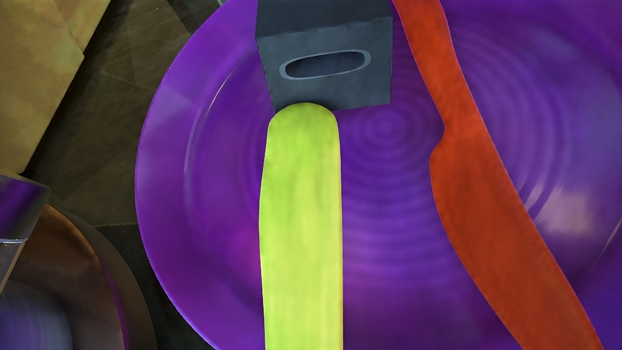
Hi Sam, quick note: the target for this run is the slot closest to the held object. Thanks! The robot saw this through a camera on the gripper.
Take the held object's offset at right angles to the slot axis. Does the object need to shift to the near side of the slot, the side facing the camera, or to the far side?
near
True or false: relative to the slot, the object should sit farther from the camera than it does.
False
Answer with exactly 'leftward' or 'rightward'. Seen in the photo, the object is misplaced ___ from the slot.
leftward
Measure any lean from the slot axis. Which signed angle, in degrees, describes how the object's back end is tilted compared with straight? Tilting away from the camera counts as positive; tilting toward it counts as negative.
+4°
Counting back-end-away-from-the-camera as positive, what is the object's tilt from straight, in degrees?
4 degrees
